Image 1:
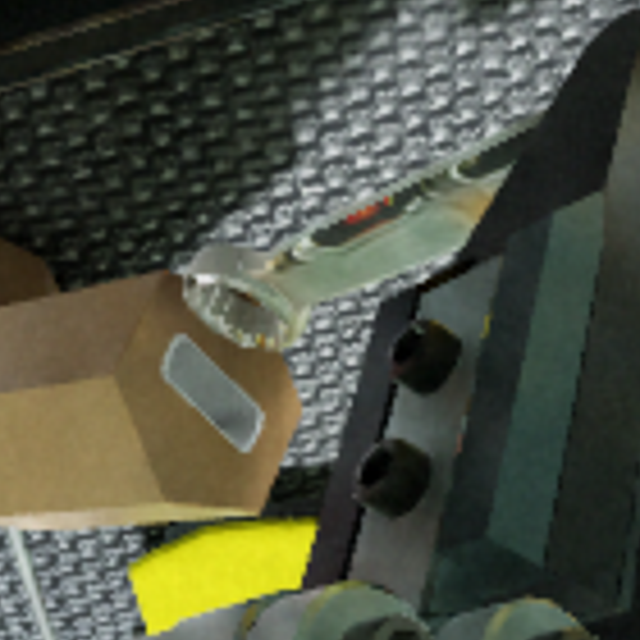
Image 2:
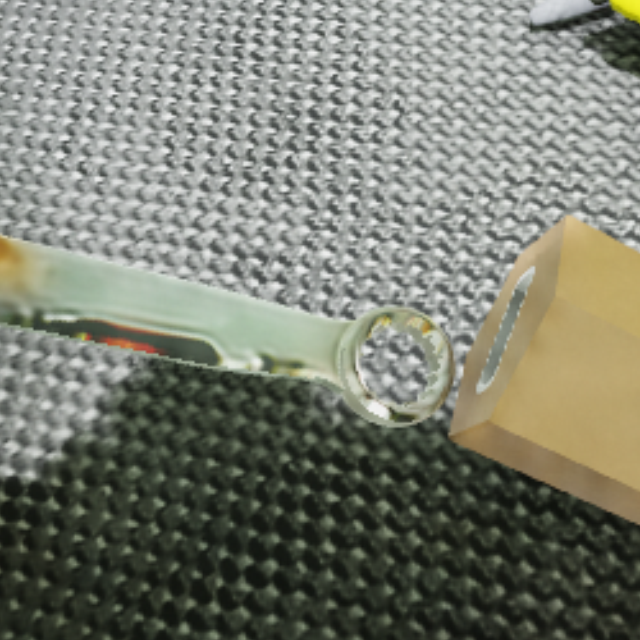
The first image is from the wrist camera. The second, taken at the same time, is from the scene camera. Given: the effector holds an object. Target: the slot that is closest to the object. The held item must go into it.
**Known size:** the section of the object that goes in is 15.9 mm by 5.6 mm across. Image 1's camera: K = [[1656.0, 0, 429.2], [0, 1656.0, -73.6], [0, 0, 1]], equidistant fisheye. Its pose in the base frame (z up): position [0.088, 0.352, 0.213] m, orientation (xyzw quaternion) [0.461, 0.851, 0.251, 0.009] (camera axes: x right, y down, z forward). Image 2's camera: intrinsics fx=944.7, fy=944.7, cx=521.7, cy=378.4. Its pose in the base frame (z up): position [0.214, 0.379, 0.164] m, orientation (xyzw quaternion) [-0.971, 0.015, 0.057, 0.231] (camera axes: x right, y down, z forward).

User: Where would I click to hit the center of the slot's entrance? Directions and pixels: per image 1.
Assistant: [213, 393]
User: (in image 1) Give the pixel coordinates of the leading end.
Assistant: [213, 310]
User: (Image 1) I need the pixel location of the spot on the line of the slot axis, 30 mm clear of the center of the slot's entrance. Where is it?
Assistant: [397, 362]
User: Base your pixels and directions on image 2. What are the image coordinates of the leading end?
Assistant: [450, 380]
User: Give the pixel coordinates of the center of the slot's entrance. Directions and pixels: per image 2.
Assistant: [505, 329]
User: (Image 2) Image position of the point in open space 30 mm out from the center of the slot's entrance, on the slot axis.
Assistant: [292, 224]
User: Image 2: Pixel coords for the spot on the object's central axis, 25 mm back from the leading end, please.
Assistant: [266, 334]
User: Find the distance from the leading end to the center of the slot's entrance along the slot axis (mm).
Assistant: 2.8
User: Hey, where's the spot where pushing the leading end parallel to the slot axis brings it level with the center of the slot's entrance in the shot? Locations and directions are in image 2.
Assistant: [468, 388]
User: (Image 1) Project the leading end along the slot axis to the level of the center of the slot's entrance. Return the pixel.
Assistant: [198, 314]
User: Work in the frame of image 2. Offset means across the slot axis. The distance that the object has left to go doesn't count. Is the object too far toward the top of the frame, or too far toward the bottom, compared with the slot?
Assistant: Too far toward the bottom
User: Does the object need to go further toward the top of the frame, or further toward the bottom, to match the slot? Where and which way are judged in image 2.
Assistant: Further toward the top
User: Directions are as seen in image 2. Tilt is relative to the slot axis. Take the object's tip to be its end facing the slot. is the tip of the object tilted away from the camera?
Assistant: yes
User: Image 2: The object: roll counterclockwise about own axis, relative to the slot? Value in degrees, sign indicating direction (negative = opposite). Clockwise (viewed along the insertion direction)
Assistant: 1.2
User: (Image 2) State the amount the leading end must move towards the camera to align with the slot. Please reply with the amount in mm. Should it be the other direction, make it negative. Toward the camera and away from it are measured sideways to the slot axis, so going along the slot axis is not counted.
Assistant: 4.5
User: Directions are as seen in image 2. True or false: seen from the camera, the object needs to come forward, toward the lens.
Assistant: True
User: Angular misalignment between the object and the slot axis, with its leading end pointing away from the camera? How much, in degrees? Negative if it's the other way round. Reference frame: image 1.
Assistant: 13.2
